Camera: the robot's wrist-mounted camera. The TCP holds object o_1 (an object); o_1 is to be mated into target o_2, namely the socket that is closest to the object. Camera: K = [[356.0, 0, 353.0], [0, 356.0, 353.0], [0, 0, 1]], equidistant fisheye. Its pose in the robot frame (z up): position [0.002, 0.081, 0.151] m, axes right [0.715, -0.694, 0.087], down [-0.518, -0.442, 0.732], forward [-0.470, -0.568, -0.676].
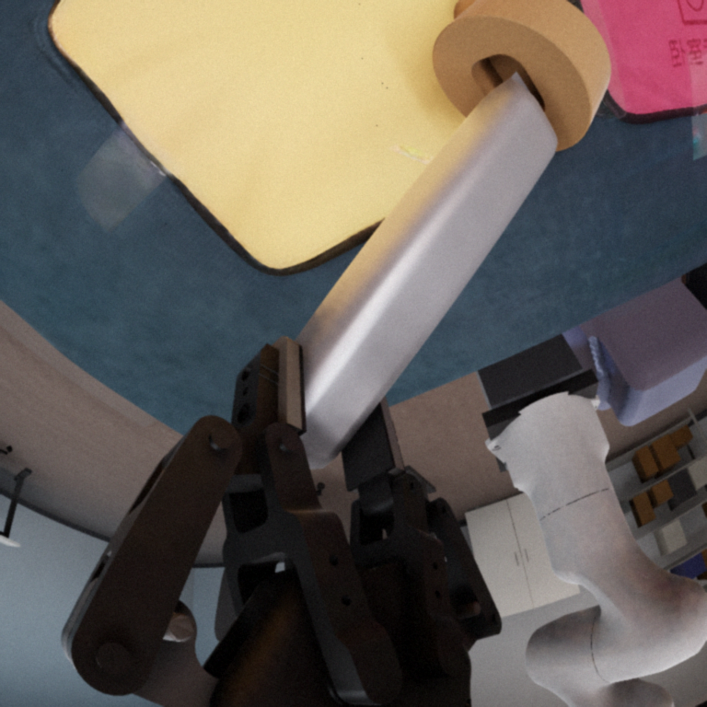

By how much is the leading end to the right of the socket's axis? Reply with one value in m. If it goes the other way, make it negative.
+0.014
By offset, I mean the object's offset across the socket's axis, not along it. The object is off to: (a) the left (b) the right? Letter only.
b
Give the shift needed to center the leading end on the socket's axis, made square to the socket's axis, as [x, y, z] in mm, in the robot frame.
[-6.8, 8.0, -11.1]
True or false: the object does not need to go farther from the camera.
False
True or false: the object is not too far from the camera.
True
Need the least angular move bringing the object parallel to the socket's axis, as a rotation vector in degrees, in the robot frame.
[0, 4, 0]
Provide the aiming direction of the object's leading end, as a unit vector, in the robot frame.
[0.88, 0.00, -0.47]
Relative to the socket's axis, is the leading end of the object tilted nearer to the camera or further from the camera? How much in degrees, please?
nearer, 3 degrees
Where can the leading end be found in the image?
(536, 102)
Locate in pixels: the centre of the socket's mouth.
(508, 89)
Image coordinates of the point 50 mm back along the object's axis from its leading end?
(484, 172)
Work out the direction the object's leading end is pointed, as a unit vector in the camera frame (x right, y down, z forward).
[0.59, -0.80, -0.10]
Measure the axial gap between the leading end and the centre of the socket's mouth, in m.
0.003 m
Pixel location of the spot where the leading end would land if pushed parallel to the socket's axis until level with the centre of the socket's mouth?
(538, 99)
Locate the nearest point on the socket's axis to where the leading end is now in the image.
(505, 92)
